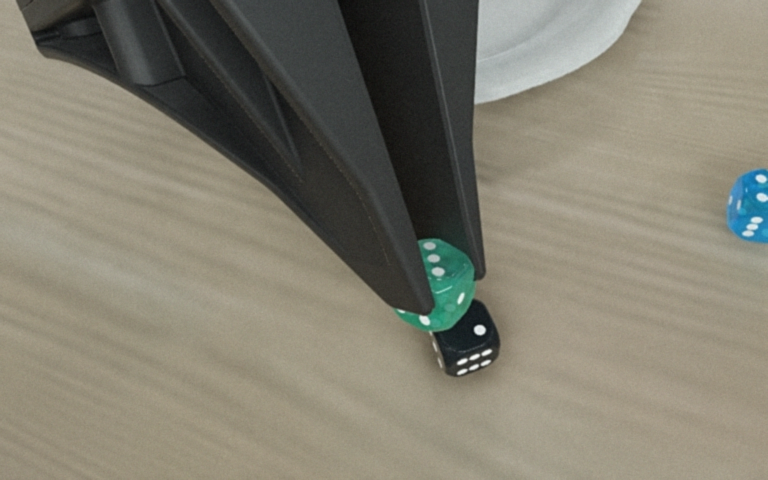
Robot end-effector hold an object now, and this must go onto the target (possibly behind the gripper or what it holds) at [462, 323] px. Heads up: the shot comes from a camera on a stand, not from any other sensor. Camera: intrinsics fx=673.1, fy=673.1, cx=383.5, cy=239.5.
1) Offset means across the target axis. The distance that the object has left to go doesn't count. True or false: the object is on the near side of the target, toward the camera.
True
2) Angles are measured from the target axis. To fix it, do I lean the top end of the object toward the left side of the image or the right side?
Left side
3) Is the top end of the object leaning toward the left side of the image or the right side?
Right side
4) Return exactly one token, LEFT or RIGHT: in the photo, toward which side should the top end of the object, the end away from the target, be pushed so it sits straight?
LEFT
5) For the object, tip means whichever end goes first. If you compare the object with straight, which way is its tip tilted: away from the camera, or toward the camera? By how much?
Toward the camera, 20 degrees
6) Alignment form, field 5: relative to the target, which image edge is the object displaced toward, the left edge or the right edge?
Left edge
